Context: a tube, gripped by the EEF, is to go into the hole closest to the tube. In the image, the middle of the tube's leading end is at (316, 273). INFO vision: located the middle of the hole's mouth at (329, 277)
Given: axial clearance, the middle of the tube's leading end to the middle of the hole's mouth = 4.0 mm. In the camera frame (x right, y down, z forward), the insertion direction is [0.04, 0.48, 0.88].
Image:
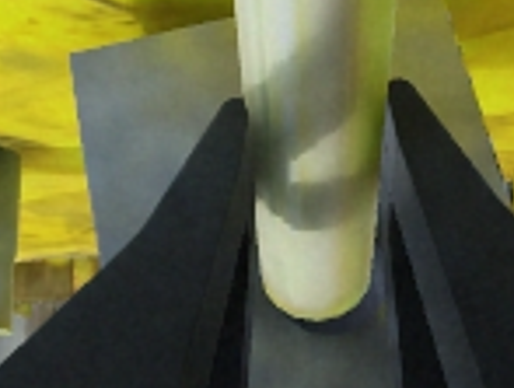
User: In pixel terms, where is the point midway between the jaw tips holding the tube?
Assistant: (316, 124)
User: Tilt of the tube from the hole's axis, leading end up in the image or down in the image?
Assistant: down
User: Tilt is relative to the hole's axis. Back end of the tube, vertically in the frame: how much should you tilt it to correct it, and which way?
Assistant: 18°, down
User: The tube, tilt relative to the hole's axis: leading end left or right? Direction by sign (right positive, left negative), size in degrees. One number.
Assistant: -1
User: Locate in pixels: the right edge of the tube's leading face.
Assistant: (370, 272)
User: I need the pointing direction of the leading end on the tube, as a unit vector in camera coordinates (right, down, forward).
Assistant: [0.02, 0.73, 0.69]
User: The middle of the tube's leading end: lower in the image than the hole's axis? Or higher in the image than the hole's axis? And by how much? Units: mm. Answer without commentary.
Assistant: higher, 0.1 mm
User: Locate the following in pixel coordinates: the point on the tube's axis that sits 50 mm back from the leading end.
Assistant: (316, 72)
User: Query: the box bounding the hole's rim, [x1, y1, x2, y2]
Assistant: [271, 222, 387, 334]
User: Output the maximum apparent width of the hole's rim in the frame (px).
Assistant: 118 px
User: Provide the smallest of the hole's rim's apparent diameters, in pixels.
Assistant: 112 px
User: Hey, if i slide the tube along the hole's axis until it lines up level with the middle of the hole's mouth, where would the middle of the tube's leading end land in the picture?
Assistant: (316, 277)
